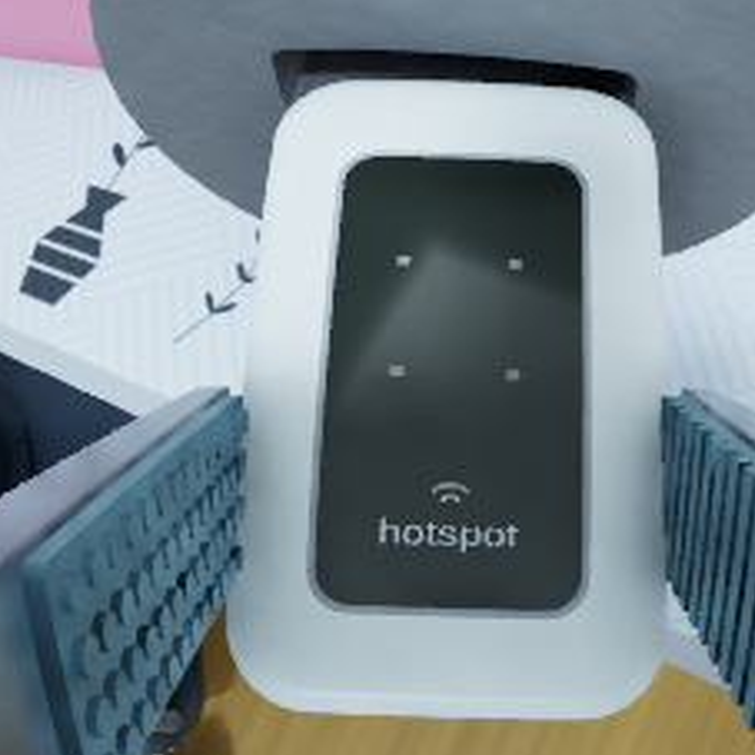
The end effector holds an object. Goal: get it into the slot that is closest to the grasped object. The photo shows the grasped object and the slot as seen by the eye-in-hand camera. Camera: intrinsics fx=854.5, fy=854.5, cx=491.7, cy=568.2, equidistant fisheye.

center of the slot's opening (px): (451, 88)
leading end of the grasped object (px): (467, 102)
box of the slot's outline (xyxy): [267, 48, 641, 139]
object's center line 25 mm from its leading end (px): (460, 237)
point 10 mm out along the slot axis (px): (442, 133)
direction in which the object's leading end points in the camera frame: [0.03, -0.99, 0.10]
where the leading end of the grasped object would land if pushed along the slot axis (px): (469, 90)

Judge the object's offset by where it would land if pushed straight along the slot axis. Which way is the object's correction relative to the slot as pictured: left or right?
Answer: Left

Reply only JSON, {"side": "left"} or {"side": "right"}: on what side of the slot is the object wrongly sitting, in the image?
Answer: {"side": "right"}

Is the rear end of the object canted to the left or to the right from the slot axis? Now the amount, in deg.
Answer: right, 6 deg

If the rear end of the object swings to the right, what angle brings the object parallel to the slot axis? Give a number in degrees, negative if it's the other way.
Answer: -6

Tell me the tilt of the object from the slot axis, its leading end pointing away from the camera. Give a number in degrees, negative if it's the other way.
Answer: -5

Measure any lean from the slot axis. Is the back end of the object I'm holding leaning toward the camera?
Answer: No.
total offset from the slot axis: 2.8 mm
